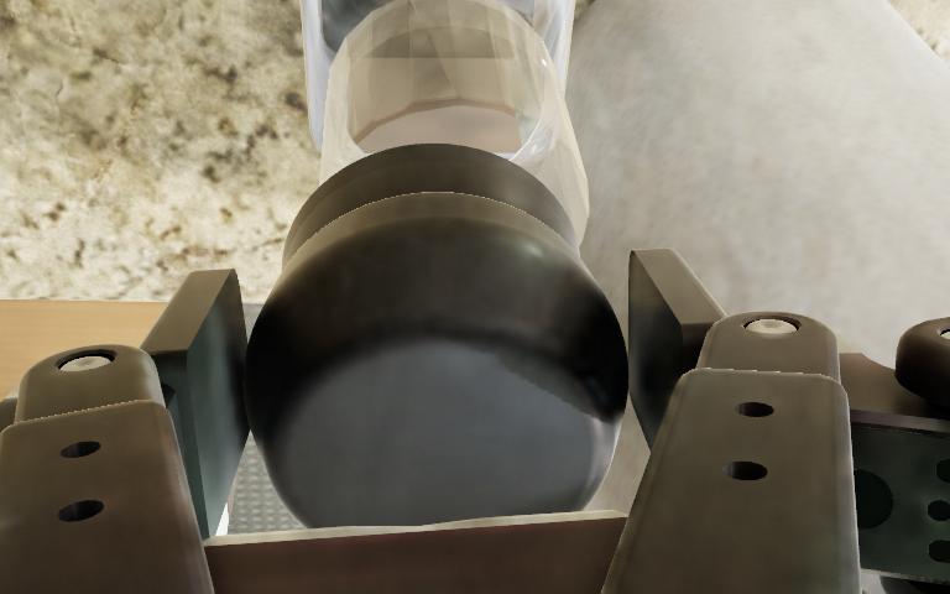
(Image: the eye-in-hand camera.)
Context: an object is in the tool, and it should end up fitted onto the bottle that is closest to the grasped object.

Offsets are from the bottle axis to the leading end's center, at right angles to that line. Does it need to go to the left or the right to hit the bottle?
right
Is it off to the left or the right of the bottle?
left
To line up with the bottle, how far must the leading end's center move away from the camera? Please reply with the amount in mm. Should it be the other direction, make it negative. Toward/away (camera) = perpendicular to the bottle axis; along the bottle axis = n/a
-6.0
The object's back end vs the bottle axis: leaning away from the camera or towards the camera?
Towards
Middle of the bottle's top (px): (455, 224)
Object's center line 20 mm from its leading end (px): (436, 354)
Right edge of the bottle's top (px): (588, 214)
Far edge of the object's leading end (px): (442, 390)
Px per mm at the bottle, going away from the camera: 5.0
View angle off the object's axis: 33.7°
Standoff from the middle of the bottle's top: 5.5 mm
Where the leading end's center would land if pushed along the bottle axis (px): (431, 255)
